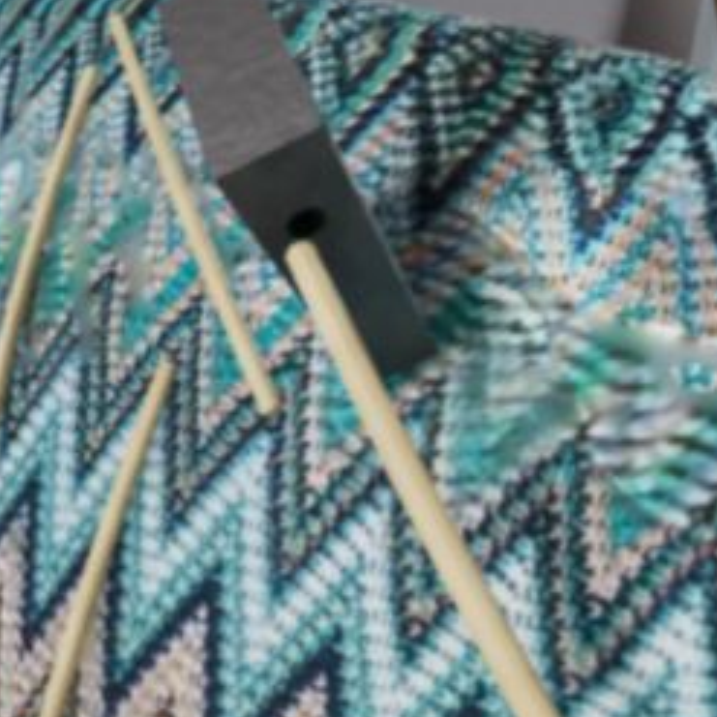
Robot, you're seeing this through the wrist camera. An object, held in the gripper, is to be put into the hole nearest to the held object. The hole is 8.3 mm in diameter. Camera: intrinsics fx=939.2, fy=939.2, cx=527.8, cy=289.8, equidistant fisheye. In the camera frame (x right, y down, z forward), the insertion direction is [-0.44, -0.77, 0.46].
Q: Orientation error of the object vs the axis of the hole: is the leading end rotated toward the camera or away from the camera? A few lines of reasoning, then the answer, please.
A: Leading end at [297, 247]
50 mm back along its center line: [411, 480]
If it were straight, that would be at [394, 473]
The difference has a component of 17.7 px away from the camera
At about 2.1 px/mm, that's 17.7 / 2.1 = 8.4 mm
Its back end leans asin(8.4 / 50) = 10° that way, so its leading end points toward the camera
Final answer: Toward
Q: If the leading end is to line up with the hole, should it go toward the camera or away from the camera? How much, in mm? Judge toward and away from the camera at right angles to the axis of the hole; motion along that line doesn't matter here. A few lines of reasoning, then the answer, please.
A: Leading end at [297, 247], hole at [306, 223]
Gap along the axis ≈ 6.1 mm
Pushed straight in, it lands at [288, 224]
Its miss has a component of 6.7 px toward the camera
Scale that way ≈ 3.1 px/mm
Offset = 6.7 / 3.1 = 2.2 mm
Final answer: Away, 2.2 mm
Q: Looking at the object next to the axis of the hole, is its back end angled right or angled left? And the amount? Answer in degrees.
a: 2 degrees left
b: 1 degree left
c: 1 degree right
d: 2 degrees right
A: d
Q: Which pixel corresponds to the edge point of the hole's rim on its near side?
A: [301, 211]
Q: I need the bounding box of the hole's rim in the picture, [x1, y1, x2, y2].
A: [286, 208, 326, 237]
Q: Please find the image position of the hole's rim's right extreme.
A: [326, 215]
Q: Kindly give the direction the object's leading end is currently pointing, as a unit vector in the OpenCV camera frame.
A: [-0.47, -0.83, 0.30]
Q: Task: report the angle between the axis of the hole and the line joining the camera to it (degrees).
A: 53 degrees
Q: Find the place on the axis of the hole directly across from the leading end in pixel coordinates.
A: [316, 246]
